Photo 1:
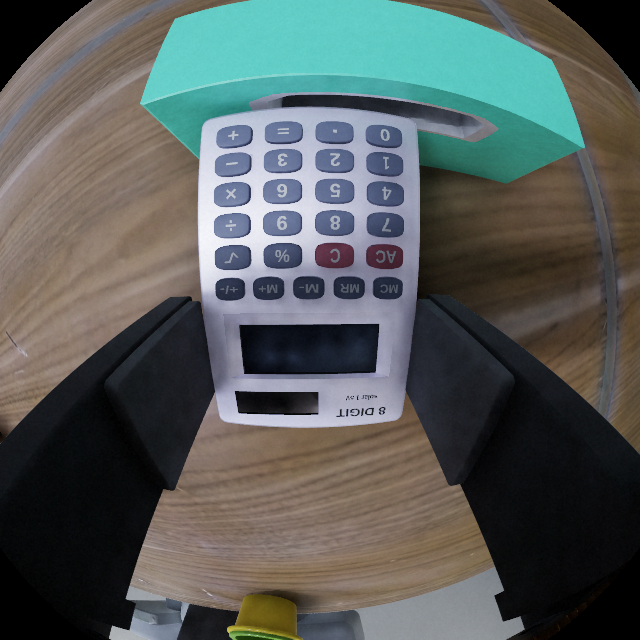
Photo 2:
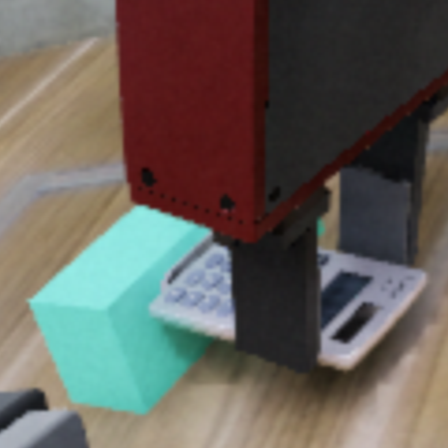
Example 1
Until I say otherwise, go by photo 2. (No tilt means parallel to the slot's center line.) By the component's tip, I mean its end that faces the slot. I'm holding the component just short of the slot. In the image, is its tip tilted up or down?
Up
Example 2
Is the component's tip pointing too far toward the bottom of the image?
No
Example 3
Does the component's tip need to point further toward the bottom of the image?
Yes
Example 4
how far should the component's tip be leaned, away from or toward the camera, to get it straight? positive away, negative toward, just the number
+5°
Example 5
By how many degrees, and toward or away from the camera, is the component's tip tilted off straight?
5 degrees, toward the camera.
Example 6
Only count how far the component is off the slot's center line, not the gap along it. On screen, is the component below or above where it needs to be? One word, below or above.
below
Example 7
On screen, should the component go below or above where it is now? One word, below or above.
above
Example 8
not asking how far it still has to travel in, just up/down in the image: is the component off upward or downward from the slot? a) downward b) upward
a
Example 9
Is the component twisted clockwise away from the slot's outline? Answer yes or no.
Yes
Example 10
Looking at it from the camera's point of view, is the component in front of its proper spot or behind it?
front
